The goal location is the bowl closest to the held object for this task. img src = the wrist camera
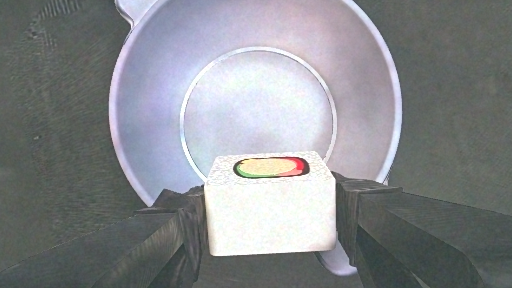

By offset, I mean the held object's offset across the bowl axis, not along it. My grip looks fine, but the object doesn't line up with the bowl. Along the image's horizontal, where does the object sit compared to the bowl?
To the right of it.
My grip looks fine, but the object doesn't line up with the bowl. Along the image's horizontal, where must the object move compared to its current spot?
To the left of it.
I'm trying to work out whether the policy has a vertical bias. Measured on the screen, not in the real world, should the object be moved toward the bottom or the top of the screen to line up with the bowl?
Top
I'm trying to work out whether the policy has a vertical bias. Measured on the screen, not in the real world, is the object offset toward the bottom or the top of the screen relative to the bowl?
Bottom
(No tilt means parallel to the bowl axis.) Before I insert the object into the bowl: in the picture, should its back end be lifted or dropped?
Lifted
